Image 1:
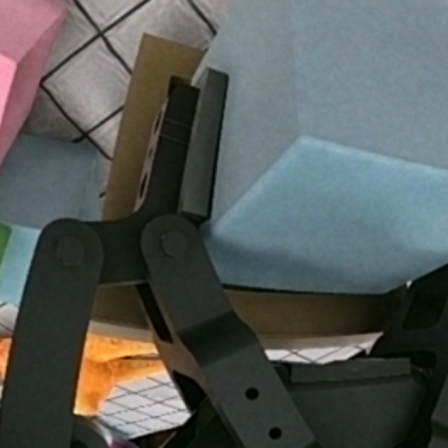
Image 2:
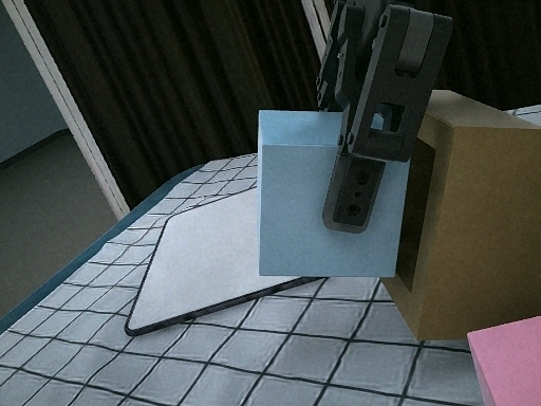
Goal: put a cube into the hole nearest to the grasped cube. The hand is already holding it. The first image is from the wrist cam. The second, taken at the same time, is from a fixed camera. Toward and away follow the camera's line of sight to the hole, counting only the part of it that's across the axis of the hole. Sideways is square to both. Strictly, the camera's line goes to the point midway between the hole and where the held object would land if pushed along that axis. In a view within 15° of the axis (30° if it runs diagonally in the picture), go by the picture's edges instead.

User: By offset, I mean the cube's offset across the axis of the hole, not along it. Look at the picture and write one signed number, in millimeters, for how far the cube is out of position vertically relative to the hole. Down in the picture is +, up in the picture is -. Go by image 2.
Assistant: -4.5 mm
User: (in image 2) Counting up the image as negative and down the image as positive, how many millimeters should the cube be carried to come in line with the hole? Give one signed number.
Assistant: +4.5 mm
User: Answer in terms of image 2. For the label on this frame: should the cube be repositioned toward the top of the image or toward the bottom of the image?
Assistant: Bottom
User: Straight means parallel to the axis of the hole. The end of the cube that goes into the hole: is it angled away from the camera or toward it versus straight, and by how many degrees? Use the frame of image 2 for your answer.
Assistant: Toward the camera, 4°
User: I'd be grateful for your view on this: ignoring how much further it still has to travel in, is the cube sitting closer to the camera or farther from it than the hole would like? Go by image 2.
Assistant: farther
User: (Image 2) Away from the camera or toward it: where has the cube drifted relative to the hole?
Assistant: Away from it
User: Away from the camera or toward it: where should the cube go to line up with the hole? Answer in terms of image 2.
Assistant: Toward it
